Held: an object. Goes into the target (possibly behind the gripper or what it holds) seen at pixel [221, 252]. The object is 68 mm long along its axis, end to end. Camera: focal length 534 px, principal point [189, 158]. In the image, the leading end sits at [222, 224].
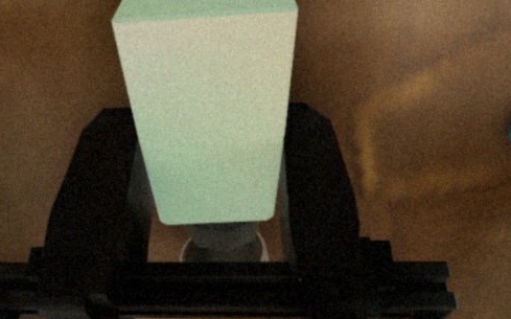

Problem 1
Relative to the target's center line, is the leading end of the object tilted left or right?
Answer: left
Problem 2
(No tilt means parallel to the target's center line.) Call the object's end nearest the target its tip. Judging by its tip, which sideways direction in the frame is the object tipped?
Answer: Left
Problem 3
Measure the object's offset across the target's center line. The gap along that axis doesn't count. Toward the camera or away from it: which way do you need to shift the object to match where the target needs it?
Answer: Away
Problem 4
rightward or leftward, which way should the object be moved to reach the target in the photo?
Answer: leftward
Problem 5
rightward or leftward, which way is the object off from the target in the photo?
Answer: rightward
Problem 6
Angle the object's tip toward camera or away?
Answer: away
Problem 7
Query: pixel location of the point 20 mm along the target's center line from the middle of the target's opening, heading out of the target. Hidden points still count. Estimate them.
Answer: [208, 206]
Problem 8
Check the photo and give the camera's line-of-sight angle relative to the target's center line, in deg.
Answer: 43
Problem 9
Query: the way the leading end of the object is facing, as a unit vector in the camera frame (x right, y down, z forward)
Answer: [0.07, 0.82, 0.56]
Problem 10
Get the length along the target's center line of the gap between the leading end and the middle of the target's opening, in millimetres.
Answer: 15.6
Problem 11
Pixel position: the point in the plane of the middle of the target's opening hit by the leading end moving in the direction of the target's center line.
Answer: [232, 259]
